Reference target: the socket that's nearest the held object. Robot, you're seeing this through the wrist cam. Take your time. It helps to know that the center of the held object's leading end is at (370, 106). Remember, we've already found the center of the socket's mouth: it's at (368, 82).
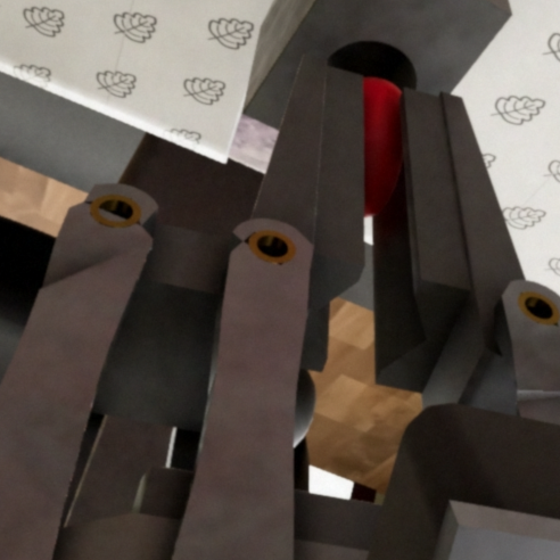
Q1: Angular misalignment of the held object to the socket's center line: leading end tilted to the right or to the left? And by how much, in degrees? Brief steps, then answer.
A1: Leading end at (370, 106)
30 mm back along its center line: (366, 204)
If it were straight, that would be at (369, 204)
The difference has a component of 3.2 px to the left
At about 5.67 px/mm, that's 3.2 / 5.67 = 0.6 mm
Its back end leans asin(0.6 / 30) = 1° that way, so its leading end points to the right
Final answer: Right, 1 deg
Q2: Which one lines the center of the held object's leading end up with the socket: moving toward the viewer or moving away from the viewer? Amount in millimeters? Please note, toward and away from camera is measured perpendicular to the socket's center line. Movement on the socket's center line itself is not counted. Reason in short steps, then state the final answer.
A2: Leading end at (370, 106), socket at (368, 82)
Gap along the axis ≈ 10.0 mm
Pushed straight in, it lands at (370, 80)
Its miss has a component of 2.2 px toward the viewer
Scale that way ≈ 3.88 px/mm
Offset = 2.2 / 3.88 = 0.6 mm
Final answer: Away, 0.6 mm
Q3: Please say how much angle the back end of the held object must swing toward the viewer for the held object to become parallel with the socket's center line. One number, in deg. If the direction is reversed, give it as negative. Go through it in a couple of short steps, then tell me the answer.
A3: Leading end at (370, 106)
30 mm back along its center line: (366, 204)
If it were straight, that would be at (369, 204)
The difference has a component of 0.5 px toward the viewer
At about 4.32 px/mm, that's 0.5 / 4.32 = 0.1 mm
Its back end leans asin(0.1 / 30) = 0° that way
Final answer: 0
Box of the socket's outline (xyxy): [319, 40, 416, 121]
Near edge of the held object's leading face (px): (370, 76)
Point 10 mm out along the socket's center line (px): (368, 109)
